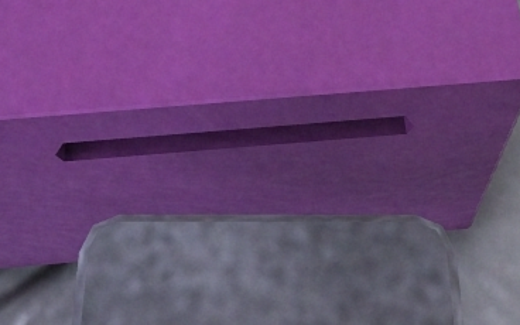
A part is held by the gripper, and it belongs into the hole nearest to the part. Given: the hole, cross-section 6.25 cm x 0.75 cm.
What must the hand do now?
Tilt the part's back end 5° to the right and 3° nearer to the camera, pivoting on its leading end. Move the part 4.2 mm to the left and 1.9 mm further from the camera. Then guide it straight in.
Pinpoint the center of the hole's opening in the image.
(236, 138)
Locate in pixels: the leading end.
(267, 214)
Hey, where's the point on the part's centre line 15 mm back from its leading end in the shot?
(267, 313)
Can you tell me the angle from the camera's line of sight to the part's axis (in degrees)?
73°
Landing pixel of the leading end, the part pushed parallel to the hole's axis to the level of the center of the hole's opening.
(260, 131)
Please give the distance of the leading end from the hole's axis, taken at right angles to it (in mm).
4.6 mm
